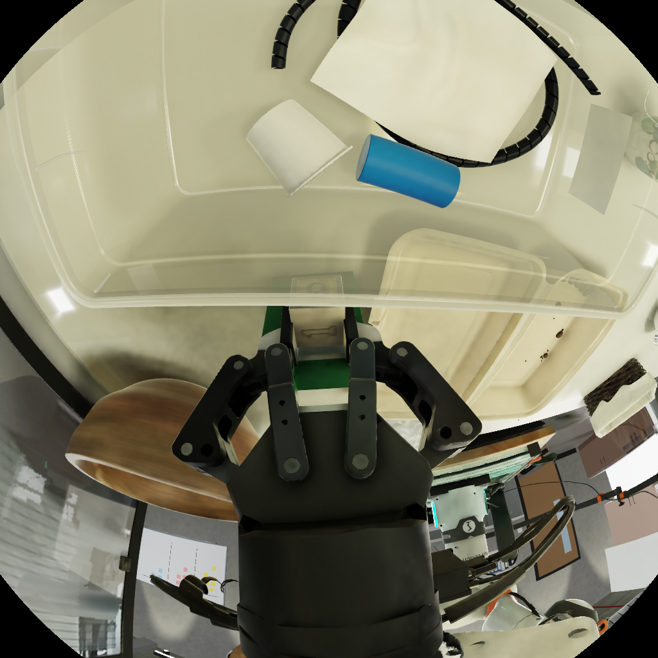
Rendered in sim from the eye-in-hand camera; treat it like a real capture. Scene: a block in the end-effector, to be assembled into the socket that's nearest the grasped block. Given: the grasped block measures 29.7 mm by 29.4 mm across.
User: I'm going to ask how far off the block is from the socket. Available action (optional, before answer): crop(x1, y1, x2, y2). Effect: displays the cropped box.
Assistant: crop(270, 270, 370, 370)
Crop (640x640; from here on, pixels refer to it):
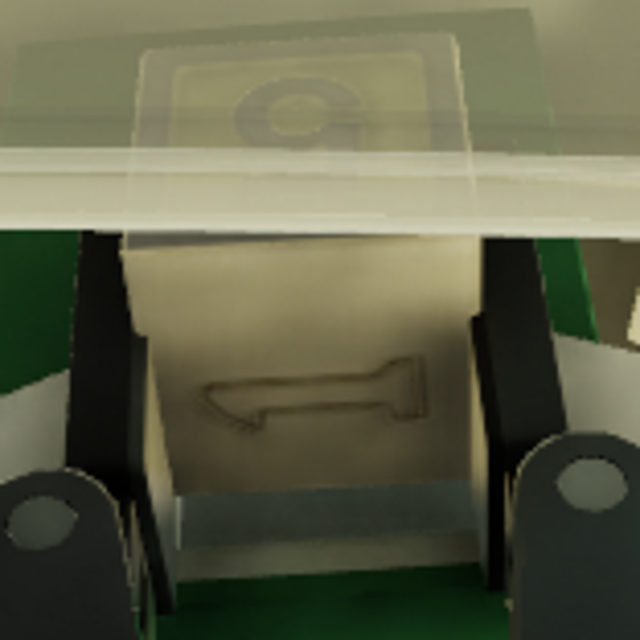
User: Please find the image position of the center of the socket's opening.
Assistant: (319, 414)
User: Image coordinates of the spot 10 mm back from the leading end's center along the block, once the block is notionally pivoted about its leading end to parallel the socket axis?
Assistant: (312, 302)
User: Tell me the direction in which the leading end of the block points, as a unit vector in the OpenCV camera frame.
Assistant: [0.04, 0.71, 0.70]
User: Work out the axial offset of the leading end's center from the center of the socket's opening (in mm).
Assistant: 3.1 mm
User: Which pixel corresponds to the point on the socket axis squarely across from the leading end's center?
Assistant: (317, 391)
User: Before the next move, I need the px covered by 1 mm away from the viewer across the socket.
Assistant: 7.2
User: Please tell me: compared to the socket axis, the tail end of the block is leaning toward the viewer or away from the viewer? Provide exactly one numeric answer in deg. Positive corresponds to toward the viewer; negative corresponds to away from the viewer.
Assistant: +1
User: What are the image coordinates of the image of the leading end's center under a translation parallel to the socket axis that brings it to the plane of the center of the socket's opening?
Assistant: (321, 401)
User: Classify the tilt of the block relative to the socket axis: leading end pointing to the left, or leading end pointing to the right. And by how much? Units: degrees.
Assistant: 0°
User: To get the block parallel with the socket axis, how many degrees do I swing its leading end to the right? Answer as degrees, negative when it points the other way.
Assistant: 0
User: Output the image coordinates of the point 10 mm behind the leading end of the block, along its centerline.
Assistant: (313, 303)
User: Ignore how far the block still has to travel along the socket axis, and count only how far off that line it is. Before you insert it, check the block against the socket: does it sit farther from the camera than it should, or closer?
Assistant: Farther
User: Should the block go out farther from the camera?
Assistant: No
